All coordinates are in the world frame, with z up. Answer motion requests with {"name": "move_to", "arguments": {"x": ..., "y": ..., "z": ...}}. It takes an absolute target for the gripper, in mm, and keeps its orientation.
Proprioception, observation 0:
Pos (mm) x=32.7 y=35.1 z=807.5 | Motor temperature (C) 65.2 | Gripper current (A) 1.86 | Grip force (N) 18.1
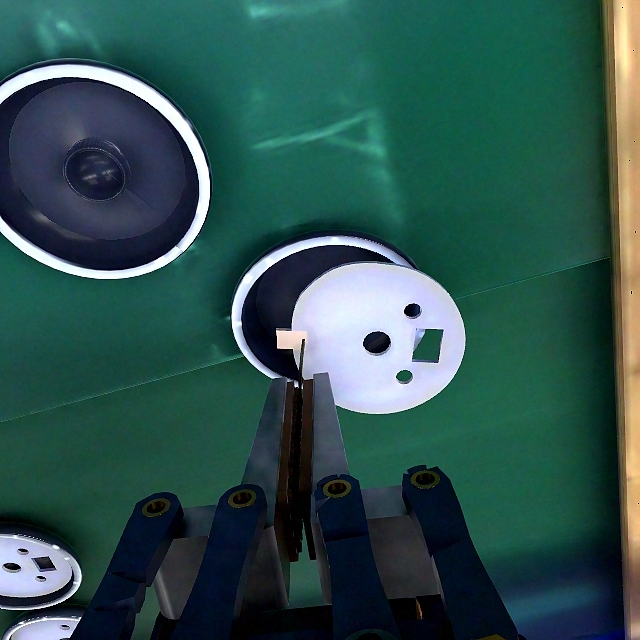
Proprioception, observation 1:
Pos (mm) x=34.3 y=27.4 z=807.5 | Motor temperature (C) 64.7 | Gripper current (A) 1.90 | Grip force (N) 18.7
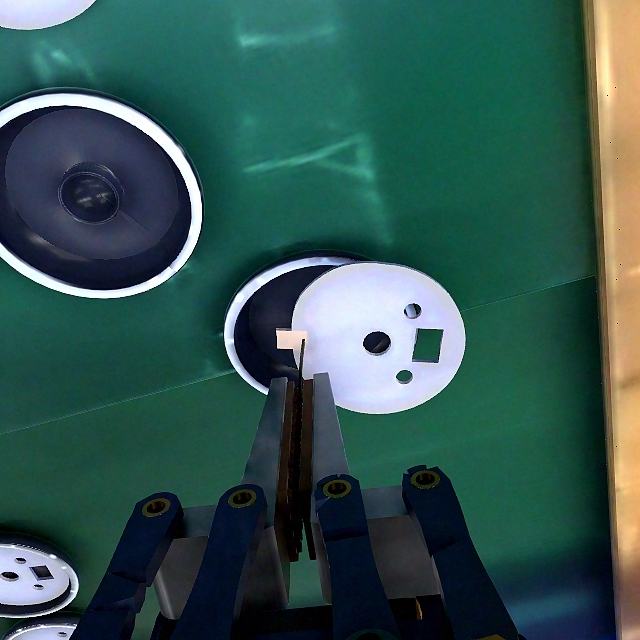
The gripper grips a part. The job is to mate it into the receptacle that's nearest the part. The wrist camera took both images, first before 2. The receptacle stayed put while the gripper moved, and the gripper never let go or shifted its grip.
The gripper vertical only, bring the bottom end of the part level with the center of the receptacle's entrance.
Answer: {"name": "move_to", "arguments": {"x": 34.3, "y": 27.4, "z": 791.8}}
